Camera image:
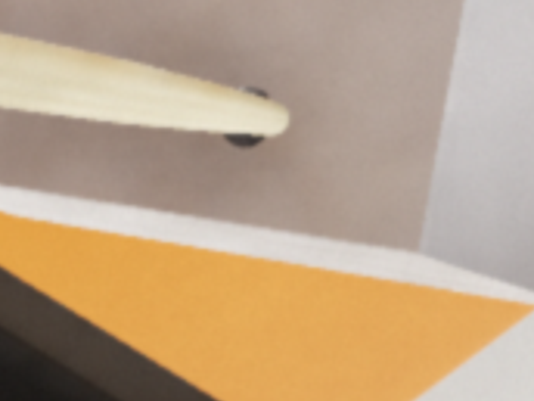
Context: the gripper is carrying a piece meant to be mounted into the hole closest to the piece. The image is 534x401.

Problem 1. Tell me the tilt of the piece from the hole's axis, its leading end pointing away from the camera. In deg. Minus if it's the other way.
-7
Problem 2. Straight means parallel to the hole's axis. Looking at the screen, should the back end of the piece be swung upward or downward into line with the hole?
upward
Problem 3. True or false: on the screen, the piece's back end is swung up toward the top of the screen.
False
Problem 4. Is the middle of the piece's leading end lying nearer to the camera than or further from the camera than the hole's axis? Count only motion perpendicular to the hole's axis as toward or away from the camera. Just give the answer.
nearer
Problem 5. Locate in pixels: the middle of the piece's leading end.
(279, 119)
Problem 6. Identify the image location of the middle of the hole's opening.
(246, 117)
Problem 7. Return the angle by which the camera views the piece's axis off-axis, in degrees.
39 degrees
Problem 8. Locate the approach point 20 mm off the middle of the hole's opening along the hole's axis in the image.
(115, 66)
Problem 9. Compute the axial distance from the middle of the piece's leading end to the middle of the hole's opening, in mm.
2.9 mm
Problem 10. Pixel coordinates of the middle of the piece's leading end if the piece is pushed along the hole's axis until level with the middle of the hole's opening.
(297, 126)
